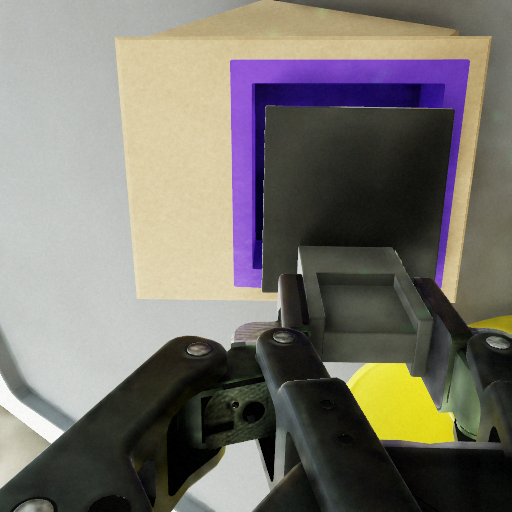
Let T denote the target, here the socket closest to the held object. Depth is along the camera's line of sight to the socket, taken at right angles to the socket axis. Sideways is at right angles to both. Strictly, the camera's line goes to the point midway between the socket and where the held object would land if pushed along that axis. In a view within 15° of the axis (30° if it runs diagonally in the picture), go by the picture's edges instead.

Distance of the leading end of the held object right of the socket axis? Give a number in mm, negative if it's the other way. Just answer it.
0.1
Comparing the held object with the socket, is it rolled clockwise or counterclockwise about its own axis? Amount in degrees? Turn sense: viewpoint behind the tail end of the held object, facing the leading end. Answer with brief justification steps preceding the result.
Across its leading end, its midline runs from [263, 199] to [439, 202]
Matched to the socket, that would run from [263, 201] to [439, 201]
So it's rolled about 1° clockwise
Final answer: 1 degree clockwise
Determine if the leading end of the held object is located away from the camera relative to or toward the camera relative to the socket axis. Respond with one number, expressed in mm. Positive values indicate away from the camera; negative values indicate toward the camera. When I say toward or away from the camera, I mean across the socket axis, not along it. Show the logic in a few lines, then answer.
Leading end at [351, 201], socket at [342, 182]
Gap along the axis ≈ 4.0 mm
Pushed straight in, it lands at [349, 197]
Its miss has a component of 16.6 px away from the camera
Scale that way ≈ 2.87 px/mm
Offset = 16.6 / 2.87 = 5.8 mm
Final answer: 5.8
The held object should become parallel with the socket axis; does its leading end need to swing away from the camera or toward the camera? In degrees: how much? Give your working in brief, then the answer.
If it were straight, the held object would be seen about 17° from end-on
It's seen about 19° from end-on
Its tail end leans 19 - 17 = 2° away from the camera, so its leading end points toward the camera
Final answer: 2 degrees away
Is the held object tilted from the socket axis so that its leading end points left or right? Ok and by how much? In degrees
1 degree left
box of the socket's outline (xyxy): [251, 83, 445, 272]
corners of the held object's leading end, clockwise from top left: [265, 105], [452, 108], [427, 285], [261, 282]
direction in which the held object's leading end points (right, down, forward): [0.01, -0.39, 0.92]
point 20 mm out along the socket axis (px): [349, 198]
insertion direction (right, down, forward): [0.03, -0.36, 0.93]
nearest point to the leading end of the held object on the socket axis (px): [343, 185]
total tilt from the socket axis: 2 degrees
